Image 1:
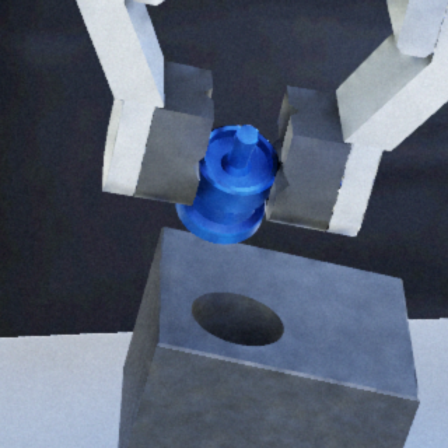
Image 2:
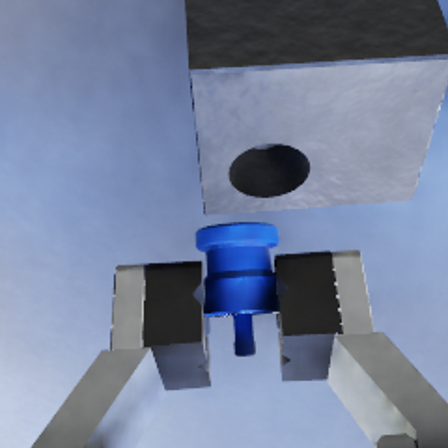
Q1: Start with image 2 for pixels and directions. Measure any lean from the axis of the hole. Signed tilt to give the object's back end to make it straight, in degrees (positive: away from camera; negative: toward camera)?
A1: -27°
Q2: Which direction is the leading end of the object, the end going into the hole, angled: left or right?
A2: right
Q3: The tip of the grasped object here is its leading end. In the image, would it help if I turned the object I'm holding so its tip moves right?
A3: No
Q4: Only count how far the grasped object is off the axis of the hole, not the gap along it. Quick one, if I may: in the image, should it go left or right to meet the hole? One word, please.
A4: right
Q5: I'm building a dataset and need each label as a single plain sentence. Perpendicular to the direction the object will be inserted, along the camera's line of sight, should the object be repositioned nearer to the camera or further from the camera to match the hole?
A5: It should be repositioned further from the camera.
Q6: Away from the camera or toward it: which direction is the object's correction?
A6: Away from the camera.
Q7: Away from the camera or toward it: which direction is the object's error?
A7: Toward the camera.
